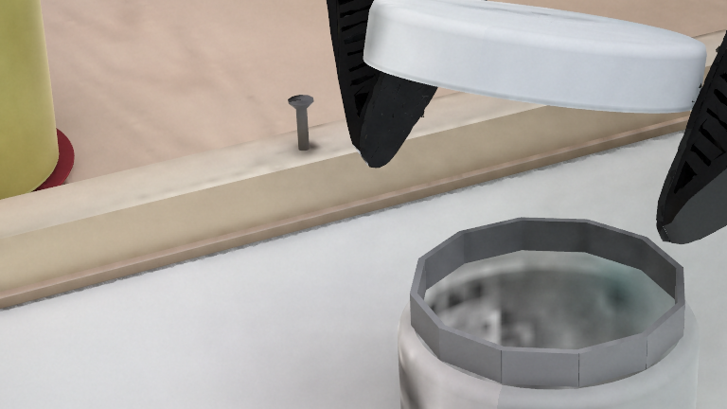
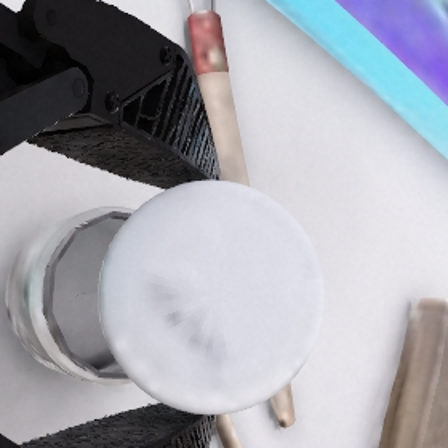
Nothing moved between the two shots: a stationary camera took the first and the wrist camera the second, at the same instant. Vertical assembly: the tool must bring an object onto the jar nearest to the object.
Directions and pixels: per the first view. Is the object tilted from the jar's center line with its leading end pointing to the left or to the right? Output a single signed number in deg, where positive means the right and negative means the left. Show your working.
Leading end at (529, 80)
10 mm back along its center line: (538, 23)
If it were straight, that would be at (530, 26)
The difference has a component of 8.0 px to the right
At about 5.75 px/mm, that's 8.0 / 5.75 = 1.4 mm
Its tail end leans asin(1.4 / 10) = 8° that way, so its leading end points to the left
Final answer: -8
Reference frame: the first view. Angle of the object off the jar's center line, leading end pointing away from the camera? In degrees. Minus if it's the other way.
-16
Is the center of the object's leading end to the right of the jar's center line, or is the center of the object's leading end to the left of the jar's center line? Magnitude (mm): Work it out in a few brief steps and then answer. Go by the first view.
Leading end at (529, 80), jar at (547, 280)
Gap along the axis ≈ 43.8 mm
Pushed straight on, it lands at (528, 294)
Its miss has a component of 18.6 px to the left
Scale that way ≈ 5.29 px/mm
Offset = 18.6 / 5.29 = 3.5 mm
Final answer: 3.5 mm left
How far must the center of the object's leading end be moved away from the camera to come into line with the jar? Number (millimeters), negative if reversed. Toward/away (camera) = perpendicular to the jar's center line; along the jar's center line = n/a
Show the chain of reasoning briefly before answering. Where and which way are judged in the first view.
The first view: leading end at (529, 80), jar at (547, 280)
The second view: leading end at (208, 297), jar at (126, 295)
Let g be the gap along the axis, d the offset away from the first view's camera, and s the offset to the right in the first view
s ≈ -3.5 mm
In the first view it looks 35.3 mm out along the axis: 0.87 g + 0.5 d = 35.3
In the second view it looks 22.0 mm out along the axis: 0.36 g - 0.82 d - 0.44 s = 22.0
Solving: g = 43.9 mm, d = -5.7 mm
Final answer: 5.7
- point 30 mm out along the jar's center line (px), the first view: (549, 137)
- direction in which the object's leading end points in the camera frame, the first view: [-0.12, 0.97, 0.21]
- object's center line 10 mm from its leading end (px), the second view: (216, 297)
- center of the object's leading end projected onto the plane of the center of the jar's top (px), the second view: (145, 297)
